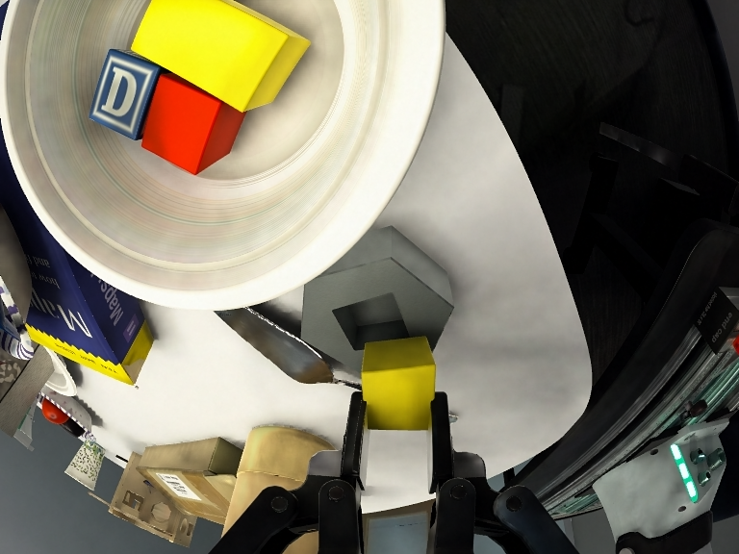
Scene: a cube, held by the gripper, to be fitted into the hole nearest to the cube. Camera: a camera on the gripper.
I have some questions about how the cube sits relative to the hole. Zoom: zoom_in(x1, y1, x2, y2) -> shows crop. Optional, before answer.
zoom_in(260, 280, 500, 520)
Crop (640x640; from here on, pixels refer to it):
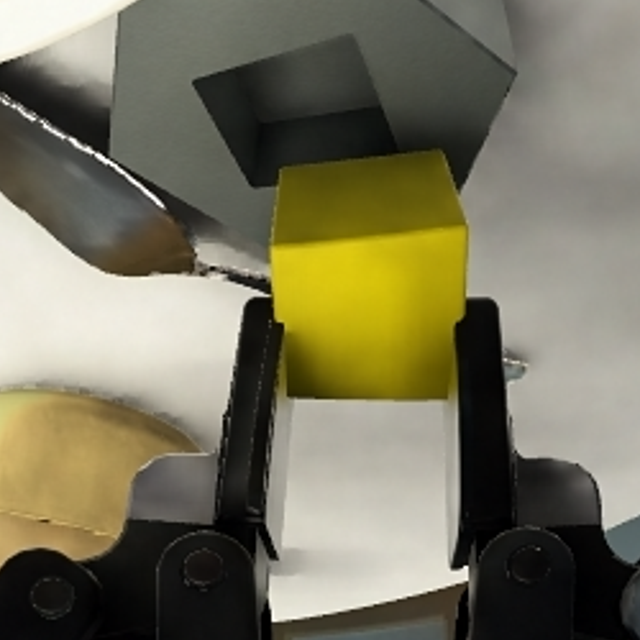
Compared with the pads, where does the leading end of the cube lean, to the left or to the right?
Left
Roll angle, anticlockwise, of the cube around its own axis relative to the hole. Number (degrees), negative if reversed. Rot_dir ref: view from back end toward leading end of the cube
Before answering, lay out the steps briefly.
Across its leading end, its midline runs from [283, 236] to [441, 230]
Matched to the hole, that would run from [287, 254] to [439, 211]
So it's rolled about 16° clockwise
Answer: -16
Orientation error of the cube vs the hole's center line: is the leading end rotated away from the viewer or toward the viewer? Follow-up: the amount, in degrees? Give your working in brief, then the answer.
If it were straight, the cube would be seen about 52° from end-on
It's seen about 28° from end-on
Its back end leans 52 - 28 = 24° toward the viewer, so its leading end points away from the viewer
Answer: Away, 24°
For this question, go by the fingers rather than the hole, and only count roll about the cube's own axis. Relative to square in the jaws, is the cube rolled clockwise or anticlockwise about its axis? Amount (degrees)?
Anticlockwise, 1°
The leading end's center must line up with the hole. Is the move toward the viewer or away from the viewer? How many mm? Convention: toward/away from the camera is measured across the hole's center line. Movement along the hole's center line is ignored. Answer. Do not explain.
Toward, 16.5 mm
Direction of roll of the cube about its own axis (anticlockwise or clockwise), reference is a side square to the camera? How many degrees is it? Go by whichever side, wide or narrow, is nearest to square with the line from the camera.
Clockwise, 3°
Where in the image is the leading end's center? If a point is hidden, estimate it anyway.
[362, 233]
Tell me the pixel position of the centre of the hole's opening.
[299, 122]
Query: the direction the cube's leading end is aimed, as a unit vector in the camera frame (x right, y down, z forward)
[0.04, -0.20, 0.98]
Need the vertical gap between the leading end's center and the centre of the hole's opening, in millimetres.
10.5 mm
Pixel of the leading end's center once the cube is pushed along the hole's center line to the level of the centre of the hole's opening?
[363, 188]
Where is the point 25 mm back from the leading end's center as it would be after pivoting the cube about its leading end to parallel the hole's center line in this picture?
[360, 357]
